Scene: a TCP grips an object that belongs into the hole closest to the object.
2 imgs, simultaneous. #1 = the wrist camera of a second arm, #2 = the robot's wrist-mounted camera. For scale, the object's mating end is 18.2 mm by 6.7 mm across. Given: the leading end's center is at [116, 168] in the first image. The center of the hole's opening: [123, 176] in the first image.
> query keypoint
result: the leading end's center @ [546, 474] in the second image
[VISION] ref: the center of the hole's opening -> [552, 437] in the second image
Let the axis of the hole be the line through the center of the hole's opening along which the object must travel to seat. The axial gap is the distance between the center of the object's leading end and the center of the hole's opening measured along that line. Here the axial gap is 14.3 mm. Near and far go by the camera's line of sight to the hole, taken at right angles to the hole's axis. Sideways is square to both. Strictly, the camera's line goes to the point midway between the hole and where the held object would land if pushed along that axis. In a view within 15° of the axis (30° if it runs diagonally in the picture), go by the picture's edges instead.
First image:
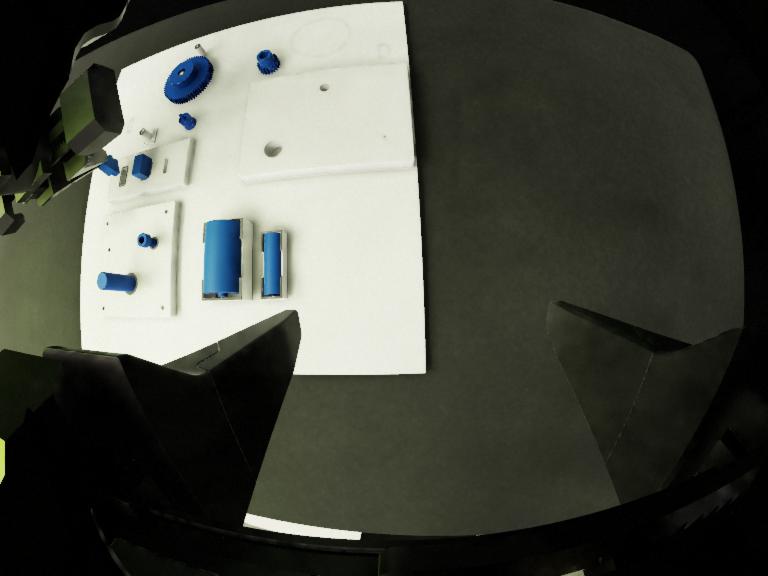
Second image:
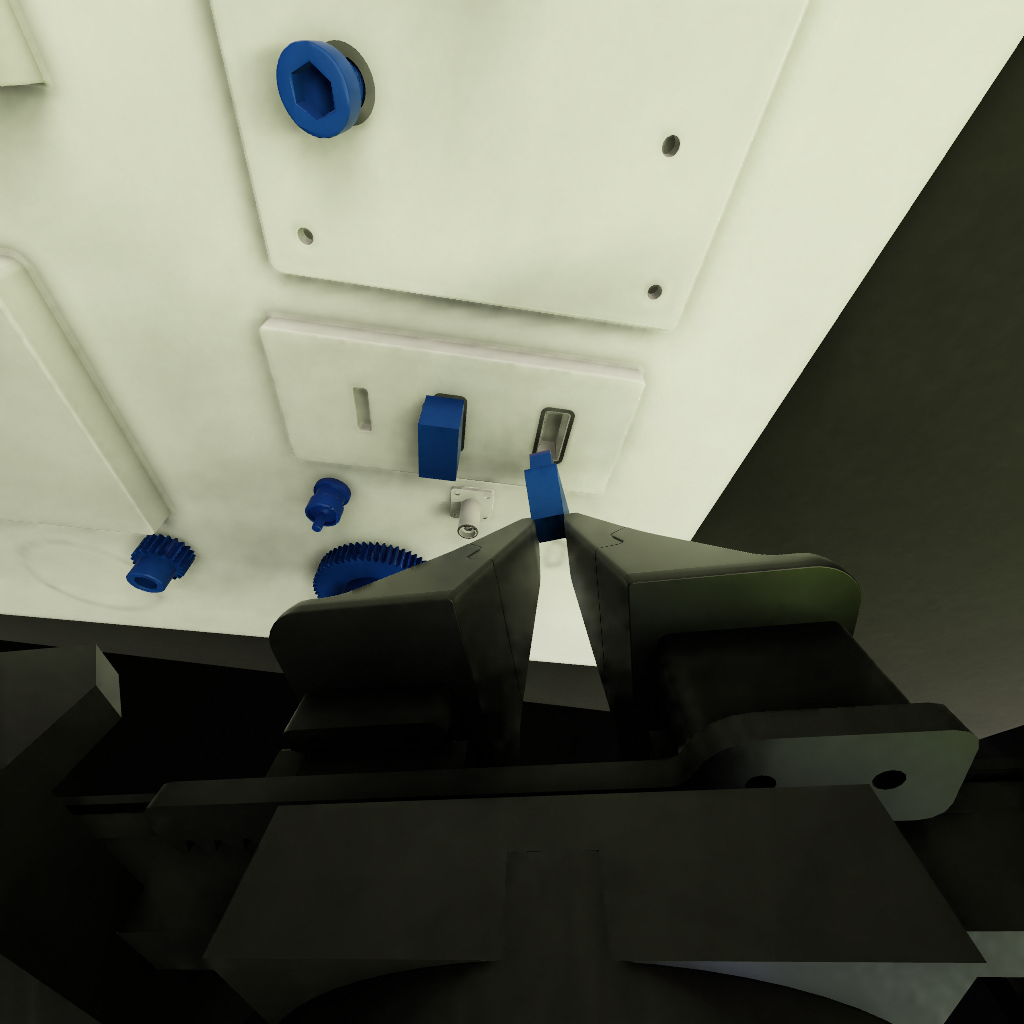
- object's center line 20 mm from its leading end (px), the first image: [103, 163]
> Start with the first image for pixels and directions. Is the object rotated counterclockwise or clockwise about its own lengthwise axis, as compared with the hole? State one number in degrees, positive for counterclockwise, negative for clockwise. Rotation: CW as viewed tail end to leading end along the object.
+24
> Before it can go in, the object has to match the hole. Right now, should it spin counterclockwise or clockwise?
clockwise
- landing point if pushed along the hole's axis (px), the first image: [125, 172]
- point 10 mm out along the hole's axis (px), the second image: [553, 455]
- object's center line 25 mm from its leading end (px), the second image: [550, 526]
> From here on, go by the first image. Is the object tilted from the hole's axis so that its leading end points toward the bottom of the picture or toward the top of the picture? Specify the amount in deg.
up, 4 degrees
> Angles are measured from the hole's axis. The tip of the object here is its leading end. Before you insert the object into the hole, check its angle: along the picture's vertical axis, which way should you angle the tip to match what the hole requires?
Down
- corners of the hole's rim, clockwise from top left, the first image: [122, 168], [127, 167], [124, 184], [119, 185]
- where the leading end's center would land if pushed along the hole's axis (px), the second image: [545, 447]
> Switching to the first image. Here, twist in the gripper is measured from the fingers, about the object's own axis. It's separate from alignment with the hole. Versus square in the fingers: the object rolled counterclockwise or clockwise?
counterclockwise
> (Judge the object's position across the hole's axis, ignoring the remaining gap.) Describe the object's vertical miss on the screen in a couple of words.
Too far up
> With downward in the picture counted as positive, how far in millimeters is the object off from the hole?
-5 mm
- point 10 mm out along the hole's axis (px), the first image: [117, 173]
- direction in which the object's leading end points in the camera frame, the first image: [0.07, -0.02, 1.00]
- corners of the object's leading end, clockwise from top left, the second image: [529, 454], [550, 449], [561, 492], [542, 496]
